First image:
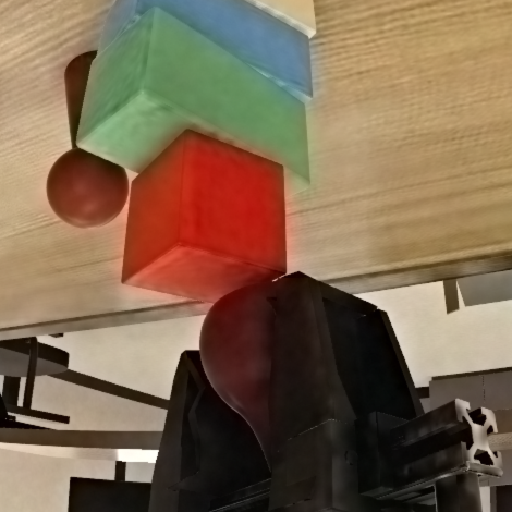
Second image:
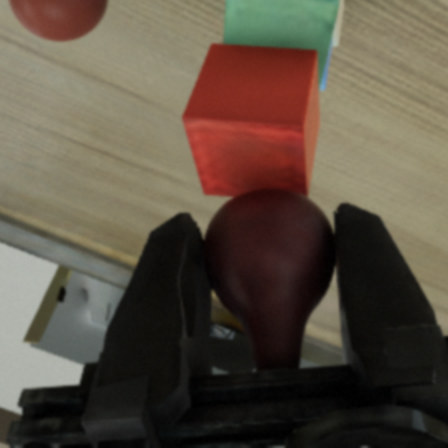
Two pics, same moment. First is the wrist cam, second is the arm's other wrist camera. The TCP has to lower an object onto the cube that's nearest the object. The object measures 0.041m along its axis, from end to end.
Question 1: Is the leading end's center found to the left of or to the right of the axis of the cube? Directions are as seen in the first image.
right

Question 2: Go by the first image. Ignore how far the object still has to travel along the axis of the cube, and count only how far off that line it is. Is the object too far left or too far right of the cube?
right

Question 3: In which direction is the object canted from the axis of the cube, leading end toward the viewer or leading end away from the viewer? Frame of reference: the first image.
away

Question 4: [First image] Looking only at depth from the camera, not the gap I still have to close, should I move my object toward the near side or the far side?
Toward the near side.

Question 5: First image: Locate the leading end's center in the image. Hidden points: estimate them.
(265, 311)

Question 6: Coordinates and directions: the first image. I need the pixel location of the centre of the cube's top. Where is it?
(202, 280)

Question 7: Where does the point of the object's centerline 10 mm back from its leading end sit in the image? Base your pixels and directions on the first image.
(271, 349)

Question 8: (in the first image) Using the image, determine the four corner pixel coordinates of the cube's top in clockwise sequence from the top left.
(119, 284), (175, 242), (291, 275), (222, 308)

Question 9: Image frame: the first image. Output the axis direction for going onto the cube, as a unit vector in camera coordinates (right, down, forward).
[0.04, -0.92, 0.38]

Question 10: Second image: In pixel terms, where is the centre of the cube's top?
(247, 164)

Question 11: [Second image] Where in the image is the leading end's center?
(267, 221)

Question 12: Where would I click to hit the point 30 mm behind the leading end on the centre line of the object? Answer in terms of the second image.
(275, 334)

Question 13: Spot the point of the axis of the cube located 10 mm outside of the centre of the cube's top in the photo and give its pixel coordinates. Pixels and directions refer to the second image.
(239, 195)

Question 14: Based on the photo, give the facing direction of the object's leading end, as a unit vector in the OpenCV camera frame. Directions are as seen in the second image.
[-0.05, -0.69, 0.72]

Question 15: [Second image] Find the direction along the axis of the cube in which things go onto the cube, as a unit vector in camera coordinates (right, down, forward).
[0.18, -0.67, 0.72]

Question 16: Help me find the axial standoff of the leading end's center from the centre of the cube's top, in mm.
6.1 mm

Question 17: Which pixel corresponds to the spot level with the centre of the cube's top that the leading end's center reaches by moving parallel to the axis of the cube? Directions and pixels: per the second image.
(271, 202)

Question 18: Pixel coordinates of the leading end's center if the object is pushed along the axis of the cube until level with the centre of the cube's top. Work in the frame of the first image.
(265, 287)

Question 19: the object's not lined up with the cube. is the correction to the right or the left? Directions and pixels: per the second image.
to the left

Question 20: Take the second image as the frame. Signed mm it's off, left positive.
-8.4 mm

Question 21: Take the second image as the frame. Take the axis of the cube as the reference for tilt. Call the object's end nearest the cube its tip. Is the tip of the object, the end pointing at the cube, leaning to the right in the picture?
No

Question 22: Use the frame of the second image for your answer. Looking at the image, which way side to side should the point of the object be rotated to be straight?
Right

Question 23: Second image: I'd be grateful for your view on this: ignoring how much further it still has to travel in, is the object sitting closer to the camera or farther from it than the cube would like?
farther

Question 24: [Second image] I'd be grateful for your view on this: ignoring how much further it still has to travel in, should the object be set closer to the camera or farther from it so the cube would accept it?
closer
